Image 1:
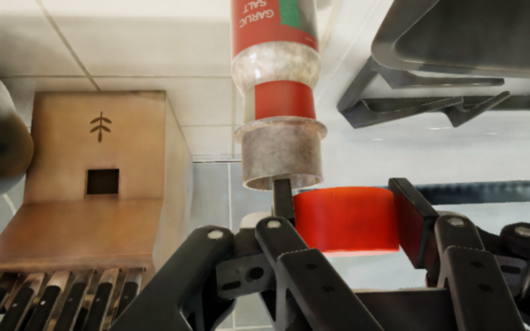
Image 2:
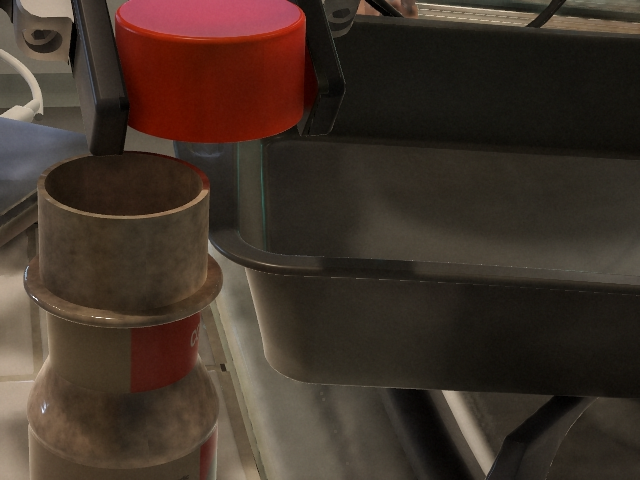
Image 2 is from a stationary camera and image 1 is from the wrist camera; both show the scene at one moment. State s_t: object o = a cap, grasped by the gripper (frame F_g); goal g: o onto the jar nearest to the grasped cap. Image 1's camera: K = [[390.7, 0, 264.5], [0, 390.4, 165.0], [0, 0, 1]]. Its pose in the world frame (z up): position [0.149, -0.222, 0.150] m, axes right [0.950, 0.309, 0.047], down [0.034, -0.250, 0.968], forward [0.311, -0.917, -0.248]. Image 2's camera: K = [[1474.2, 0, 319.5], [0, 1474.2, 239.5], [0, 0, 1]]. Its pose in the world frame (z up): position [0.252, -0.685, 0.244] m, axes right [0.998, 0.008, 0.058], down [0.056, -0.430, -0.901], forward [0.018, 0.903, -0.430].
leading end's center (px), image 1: (340, 197)
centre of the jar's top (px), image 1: (283, 183)
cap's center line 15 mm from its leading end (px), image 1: (343, 233)
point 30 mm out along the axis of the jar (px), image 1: (287, 249)
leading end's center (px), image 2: (210, 111)
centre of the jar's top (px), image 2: (124, 182)
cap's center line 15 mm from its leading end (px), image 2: (210, 48)
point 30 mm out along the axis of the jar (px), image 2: (124, 52)
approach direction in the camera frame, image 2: [-0.06, 0.90, 0.43]
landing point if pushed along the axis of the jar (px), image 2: (209, 152)
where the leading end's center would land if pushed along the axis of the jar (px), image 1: (337, 173)

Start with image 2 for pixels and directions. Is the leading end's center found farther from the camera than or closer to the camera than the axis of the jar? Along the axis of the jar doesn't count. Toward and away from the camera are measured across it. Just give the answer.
farther

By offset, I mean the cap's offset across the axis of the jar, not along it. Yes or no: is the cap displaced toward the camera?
No

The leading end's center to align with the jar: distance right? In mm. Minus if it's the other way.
-19

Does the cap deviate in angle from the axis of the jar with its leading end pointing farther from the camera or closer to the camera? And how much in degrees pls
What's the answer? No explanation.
1 deg closer

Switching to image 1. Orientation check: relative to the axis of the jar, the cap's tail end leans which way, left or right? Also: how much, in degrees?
1 deg left
